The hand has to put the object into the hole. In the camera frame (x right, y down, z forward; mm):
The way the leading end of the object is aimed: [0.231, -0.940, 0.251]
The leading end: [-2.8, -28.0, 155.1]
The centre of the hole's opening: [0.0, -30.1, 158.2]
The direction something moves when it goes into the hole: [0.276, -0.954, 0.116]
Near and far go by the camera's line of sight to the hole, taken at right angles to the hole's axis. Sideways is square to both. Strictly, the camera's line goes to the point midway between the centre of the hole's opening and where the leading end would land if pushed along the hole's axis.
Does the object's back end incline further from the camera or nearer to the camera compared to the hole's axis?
Nearer

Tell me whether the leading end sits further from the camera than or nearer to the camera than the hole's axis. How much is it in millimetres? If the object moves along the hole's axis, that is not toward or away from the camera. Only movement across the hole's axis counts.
Nearer, 3 mm

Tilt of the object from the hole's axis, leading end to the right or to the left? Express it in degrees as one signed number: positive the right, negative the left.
-2

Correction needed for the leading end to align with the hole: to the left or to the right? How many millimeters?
Right, 2 mm
